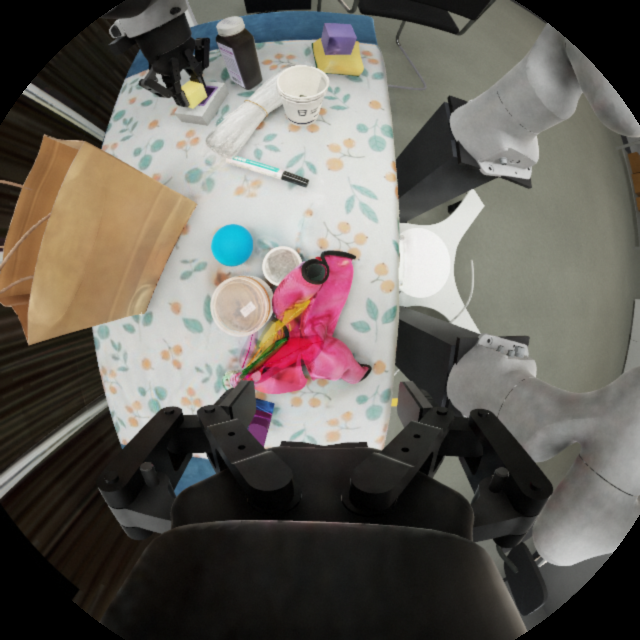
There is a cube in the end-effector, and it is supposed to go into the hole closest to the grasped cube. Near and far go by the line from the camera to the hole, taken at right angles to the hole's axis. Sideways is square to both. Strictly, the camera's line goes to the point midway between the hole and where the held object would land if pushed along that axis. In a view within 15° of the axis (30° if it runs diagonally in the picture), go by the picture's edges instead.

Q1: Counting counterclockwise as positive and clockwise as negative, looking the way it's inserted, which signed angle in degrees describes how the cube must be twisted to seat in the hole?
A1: 10°
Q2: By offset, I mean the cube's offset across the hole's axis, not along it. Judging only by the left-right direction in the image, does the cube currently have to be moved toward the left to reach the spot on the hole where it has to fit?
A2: No
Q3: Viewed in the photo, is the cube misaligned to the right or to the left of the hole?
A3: Left
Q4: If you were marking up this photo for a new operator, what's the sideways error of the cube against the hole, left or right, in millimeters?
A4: Left, 16 mm
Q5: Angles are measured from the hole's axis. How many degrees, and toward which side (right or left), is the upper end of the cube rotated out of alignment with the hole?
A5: 9° to the right
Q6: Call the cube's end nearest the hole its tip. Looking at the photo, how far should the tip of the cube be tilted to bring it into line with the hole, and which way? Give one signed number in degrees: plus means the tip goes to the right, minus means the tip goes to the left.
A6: 9°
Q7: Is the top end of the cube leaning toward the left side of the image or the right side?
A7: Right side
